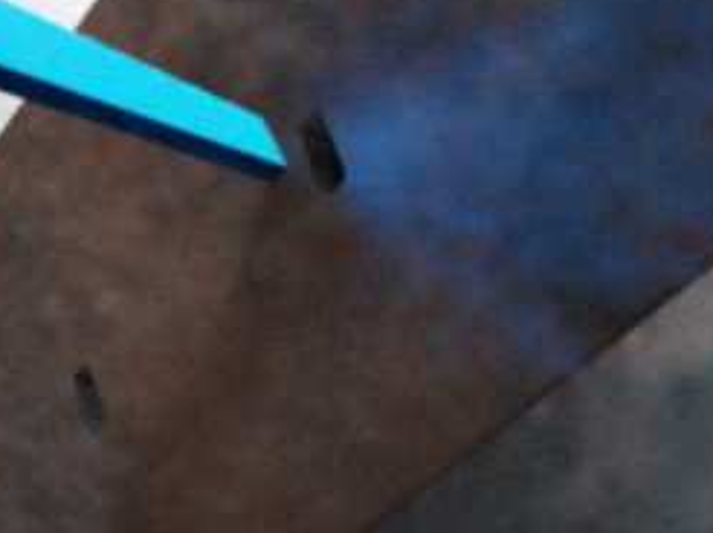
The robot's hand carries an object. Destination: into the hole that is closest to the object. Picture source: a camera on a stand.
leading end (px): [270, 152]
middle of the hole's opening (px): [321, 152]
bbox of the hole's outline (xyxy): [296, 104, 347, 200]
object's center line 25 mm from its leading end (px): [63, 69]
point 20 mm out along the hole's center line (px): [143, 113]
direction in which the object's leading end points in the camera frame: [0.59, 0.05, 0.81]
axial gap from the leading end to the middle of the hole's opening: 0.34 cm
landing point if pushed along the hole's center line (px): [298, 158]
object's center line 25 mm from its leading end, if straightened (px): [35, 102]
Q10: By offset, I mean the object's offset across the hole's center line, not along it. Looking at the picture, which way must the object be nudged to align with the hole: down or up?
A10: Up
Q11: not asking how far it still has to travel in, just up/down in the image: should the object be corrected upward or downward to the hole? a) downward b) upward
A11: b
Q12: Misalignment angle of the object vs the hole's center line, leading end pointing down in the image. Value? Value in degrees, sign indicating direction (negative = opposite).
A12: 7
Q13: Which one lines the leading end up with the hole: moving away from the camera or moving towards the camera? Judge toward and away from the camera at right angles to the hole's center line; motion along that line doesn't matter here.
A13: towards
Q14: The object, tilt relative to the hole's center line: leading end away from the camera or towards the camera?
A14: away
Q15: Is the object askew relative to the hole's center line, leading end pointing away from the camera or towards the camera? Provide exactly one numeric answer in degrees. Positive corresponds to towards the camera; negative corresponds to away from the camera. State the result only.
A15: -7
